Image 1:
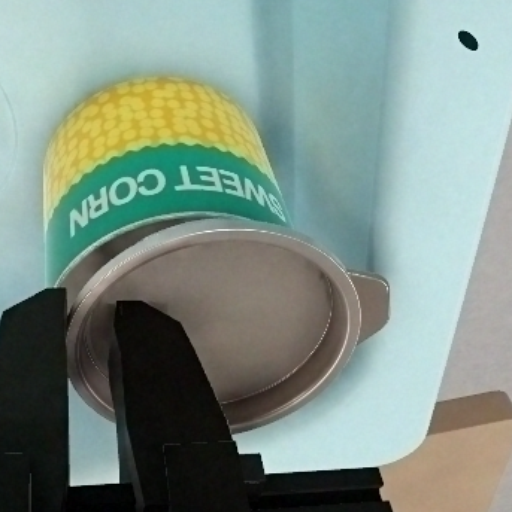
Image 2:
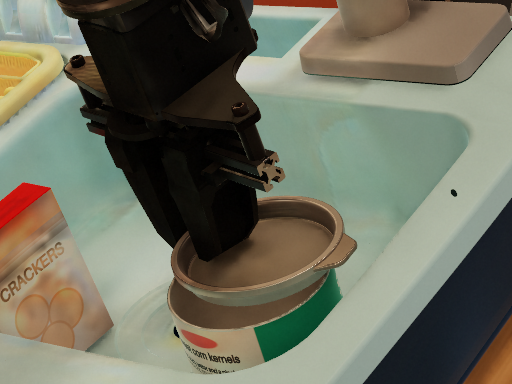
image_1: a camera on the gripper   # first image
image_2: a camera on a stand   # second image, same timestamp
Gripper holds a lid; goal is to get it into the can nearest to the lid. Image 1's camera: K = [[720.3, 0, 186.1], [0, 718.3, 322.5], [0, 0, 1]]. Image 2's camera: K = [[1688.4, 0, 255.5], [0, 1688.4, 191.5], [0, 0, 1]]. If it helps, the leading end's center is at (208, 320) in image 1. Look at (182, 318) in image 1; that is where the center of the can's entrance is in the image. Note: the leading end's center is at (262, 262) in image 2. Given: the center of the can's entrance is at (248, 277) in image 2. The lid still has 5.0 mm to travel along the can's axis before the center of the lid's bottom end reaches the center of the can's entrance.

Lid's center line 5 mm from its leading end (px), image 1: (212, 336)
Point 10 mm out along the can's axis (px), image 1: (188, 351)
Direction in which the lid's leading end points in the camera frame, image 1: [-0.13, -0.69, 0.71]
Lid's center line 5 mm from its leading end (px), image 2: (258, 250)
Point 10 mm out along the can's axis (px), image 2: (240, 254)
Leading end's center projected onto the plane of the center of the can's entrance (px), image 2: (265, 273)
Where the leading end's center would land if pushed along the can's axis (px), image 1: (204, 303)
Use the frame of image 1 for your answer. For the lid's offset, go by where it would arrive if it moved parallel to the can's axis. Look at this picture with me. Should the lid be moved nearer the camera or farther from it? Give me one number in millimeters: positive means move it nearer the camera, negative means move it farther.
-3.1 mm
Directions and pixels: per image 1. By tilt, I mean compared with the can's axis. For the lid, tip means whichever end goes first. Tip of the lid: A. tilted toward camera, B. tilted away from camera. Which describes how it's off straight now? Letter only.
B
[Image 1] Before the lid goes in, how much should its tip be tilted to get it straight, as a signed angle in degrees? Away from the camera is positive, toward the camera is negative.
-4°
